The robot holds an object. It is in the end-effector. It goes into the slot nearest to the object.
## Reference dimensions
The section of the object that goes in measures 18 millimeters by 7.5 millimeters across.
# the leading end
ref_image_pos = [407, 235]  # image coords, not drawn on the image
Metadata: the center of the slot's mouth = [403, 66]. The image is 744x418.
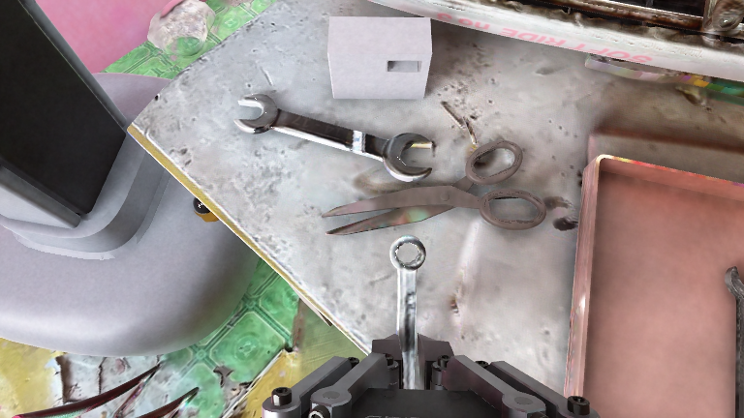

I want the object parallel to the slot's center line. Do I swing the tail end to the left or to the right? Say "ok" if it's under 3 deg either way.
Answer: ok

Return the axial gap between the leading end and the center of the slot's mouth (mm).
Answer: 118

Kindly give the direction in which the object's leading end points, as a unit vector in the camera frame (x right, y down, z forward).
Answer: [-0.01, -1.00, -0.08]

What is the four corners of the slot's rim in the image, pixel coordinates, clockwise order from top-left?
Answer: [387, 60], [420, 61], [418, 71], [387, 71]

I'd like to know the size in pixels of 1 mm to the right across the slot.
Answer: 1.6

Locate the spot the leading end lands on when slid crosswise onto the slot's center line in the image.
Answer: [407, 243]

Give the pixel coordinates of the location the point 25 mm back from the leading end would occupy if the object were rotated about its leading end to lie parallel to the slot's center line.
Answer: [409, 284]

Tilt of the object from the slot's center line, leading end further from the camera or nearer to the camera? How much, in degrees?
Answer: 26 deg nearer

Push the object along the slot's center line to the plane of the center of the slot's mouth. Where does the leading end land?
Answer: [403, 51]

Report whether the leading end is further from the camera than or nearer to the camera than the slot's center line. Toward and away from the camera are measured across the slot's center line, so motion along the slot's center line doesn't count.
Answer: Nearer

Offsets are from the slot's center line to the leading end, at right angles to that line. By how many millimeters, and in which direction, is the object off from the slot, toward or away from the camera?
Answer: 13 mm toward the camera
